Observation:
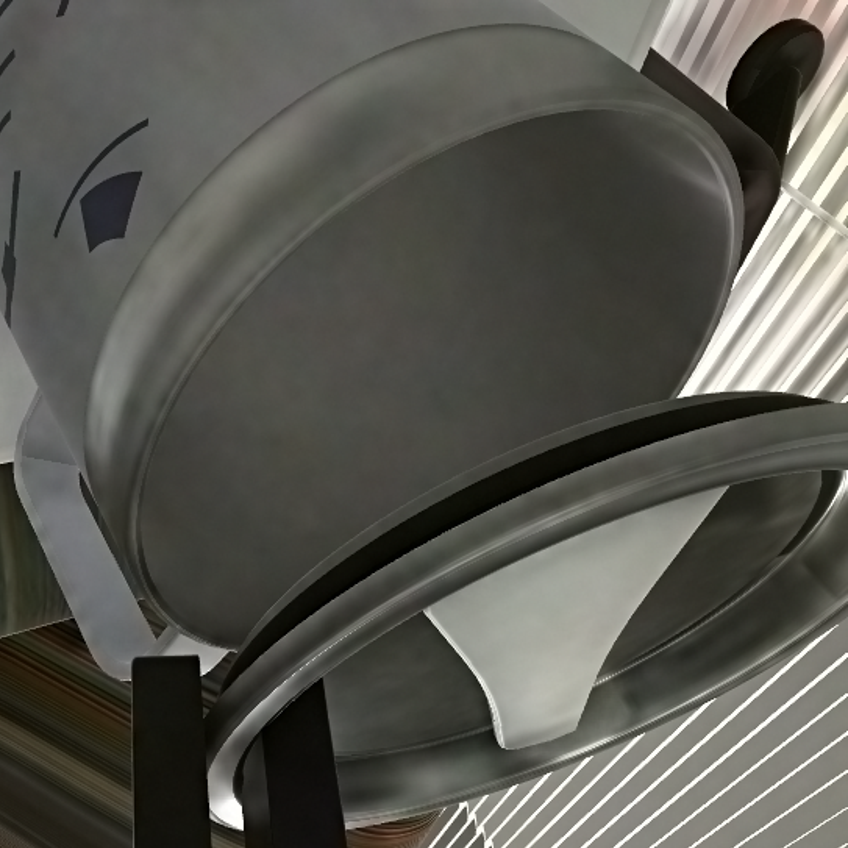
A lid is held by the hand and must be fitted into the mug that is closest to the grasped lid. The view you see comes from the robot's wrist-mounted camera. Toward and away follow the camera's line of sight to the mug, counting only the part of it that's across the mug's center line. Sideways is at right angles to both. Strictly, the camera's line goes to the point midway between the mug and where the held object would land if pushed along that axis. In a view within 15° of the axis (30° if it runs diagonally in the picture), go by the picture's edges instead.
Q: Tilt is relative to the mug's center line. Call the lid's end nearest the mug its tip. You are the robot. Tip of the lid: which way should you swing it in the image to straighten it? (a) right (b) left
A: b
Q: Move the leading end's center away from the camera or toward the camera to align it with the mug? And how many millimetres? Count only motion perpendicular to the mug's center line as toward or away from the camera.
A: Toward, 6.1 mm
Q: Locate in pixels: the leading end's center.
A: (522,612)
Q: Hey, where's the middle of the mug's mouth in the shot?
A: (445,442)
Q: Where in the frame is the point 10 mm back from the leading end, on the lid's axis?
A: (557,682)
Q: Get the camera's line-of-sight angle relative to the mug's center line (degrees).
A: 58°
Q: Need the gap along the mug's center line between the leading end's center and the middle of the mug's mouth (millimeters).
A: 23.1 mm
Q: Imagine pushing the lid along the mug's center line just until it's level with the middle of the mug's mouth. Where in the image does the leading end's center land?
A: (425,487)
